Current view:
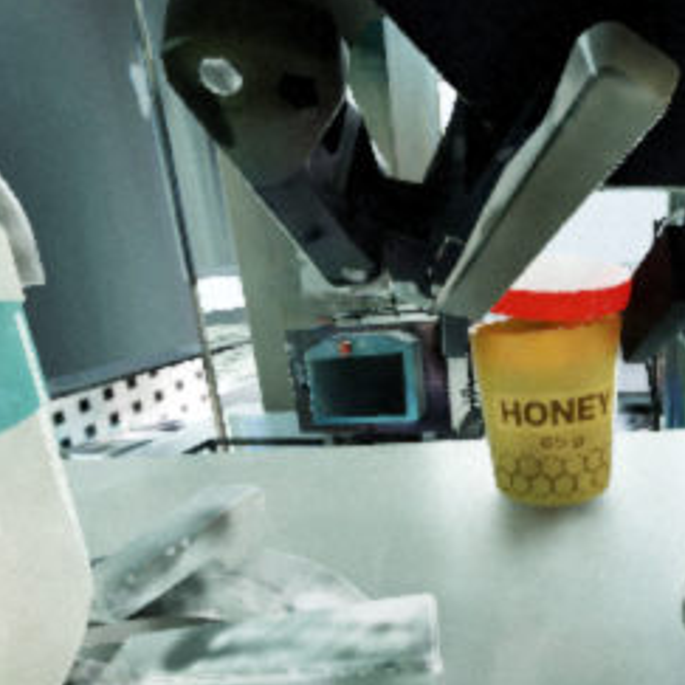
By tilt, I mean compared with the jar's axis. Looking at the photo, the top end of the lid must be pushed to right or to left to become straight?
left
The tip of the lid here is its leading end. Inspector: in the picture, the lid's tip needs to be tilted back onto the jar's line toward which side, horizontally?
Right
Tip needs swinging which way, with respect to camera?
Toward the camera.
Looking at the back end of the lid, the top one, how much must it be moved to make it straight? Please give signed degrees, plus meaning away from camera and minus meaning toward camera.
+11°
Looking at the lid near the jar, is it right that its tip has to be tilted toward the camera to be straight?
Yes
